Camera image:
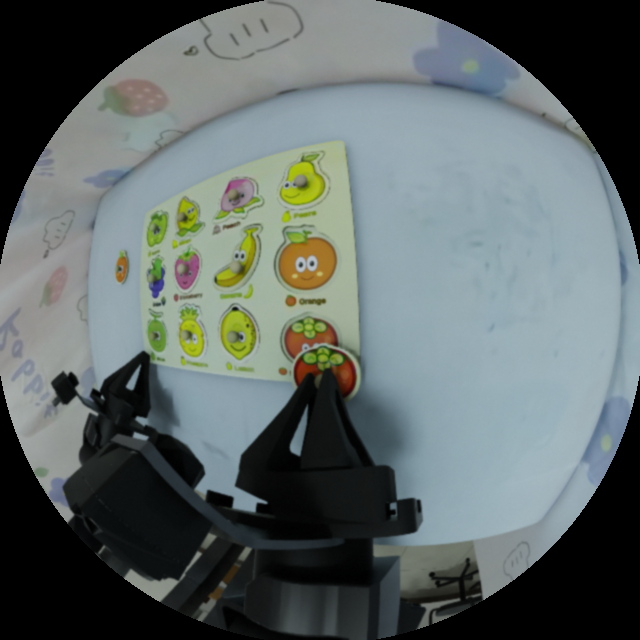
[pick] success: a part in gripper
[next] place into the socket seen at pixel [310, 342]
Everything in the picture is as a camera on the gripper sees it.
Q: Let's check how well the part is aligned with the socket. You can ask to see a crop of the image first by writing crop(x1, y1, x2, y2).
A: crop(240, 250, 430, 440)
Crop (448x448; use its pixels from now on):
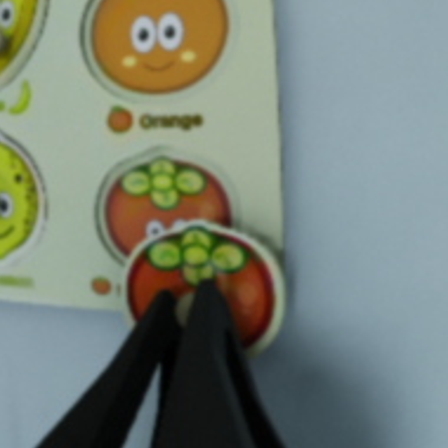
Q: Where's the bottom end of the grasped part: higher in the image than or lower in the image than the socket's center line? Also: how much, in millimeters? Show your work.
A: Leading end at (201, 294), socket at (165, 216)
Gap along the axis ≈ 21.3 mm
Pushed straight in, it lands at (215, 275)
Its miss has a component of 55.8 px down in the image
Scale that way ≈ 2.75 px/mm
Offset = 55.8 / 2.75 = 20.3 mm
Answer: lower, 20.3 mm
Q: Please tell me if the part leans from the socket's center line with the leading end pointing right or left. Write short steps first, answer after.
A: Leading end at (201, 294)
10 mm back along its center line: (190, 301)
If it were straight, that would be at (193, 305)
The difference has a component of 2.6 px left
At about 3.28 px/mm, that's 2.6 / 3.28 = 0.8 mm
Its back end leans asin(0.8 / 10) = 5° that way, so its leading end points right
Answer: right
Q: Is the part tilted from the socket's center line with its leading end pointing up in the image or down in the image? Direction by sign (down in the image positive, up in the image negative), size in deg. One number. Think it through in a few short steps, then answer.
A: Leading end at (201, 294)
10 mm back along its center line: (190, 301)
If it were straight, that would be at (193, 305)
The difference has a component of 3.4 px up in the image
At about 3.14 px/mm, that's 3.4 / 3.14 = 1.1 mm
Its back end leans asin(1.1 / 10) = 6° that way, so its leading end points down in the image
Answer: +6
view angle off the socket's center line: 20°
